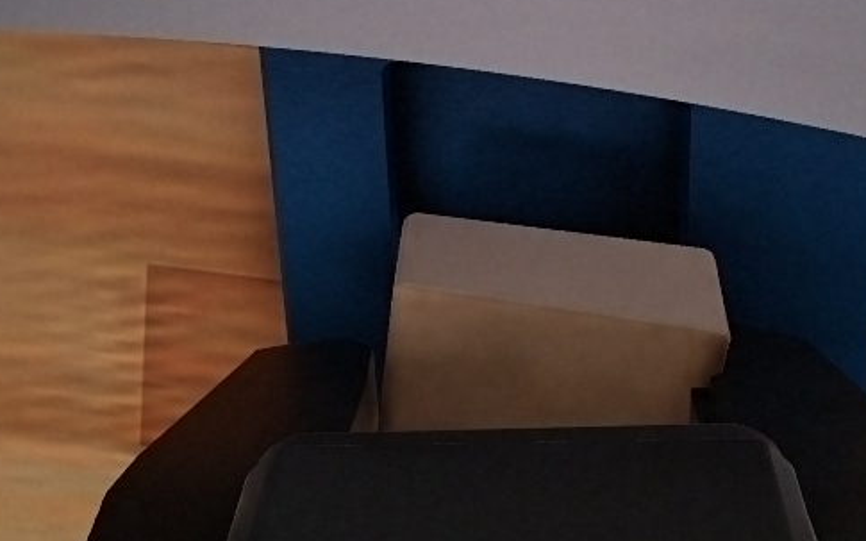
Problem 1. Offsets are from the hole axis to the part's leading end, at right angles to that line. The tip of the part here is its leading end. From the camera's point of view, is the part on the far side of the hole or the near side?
The far side

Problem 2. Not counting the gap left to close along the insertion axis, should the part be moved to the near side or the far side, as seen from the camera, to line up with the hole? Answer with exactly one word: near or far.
near

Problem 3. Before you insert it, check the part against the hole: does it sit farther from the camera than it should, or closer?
Farther

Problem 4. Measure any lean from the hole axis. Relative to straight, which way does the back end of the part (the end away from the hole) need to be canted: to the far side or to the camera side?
Camera side

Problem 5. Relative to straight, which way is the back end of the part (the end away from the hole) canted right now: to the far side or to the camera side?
Far side

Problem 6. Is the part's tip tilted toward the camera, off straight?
Yes.

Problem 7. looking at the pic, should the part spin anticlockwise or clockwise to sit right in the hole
anticlockwise
